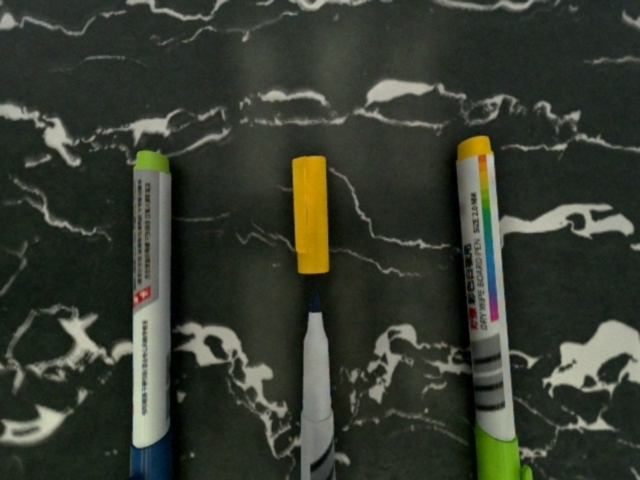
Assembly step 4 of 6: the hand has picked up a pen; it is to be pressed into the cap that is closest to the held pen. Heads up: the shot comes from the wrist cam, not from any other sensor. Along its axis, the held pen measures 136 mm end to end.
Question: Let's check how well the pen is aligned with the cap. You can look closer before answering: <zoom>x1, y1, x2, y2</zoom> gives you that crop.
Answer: <zoom>230, 240, 380, 390</zoom>
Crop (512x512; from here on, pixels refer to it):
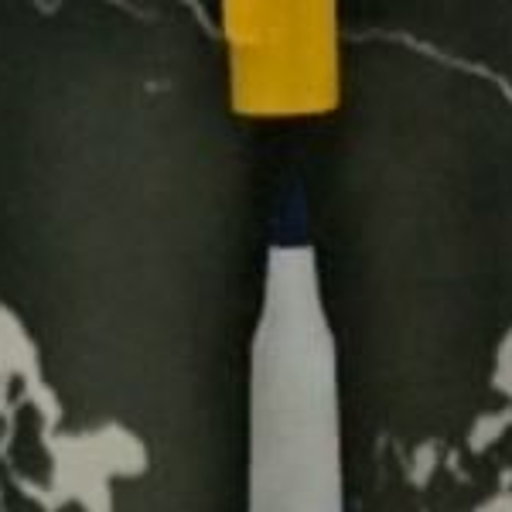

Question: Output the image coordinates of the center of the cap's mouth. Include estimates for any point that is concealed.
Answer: (285, 107)

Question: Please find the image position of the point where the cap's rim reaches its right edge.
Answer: (330, 105)

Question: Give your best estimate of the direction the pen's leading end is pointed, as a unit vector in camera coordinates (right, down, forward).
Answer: [-0.02, -0.97, 0.23]

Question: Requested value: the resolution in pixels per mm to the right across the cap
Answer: 9.6

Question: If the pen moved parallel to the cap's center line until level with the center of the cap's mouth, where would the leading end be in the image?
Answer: (287, 108)

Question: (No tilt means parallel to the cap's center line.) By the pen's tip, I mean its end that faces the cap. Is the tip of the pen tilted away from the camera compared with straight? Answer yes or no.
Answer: yes

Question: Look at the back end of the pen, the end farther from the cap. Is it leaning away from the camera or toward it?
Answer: Toward it

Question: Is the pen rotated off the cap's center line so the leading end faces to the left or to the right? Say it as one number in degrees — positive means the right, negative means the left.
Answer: 1

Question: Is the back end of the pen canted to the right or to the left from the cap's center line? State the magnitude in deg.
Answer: Left, 1°

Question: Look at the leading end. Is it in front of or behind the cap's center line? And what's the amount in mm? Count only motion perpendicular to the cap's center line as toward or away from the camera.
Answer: Unclear from this view: probably between 9 mm in front and 4 mm behind. A closer look or another angle would help.
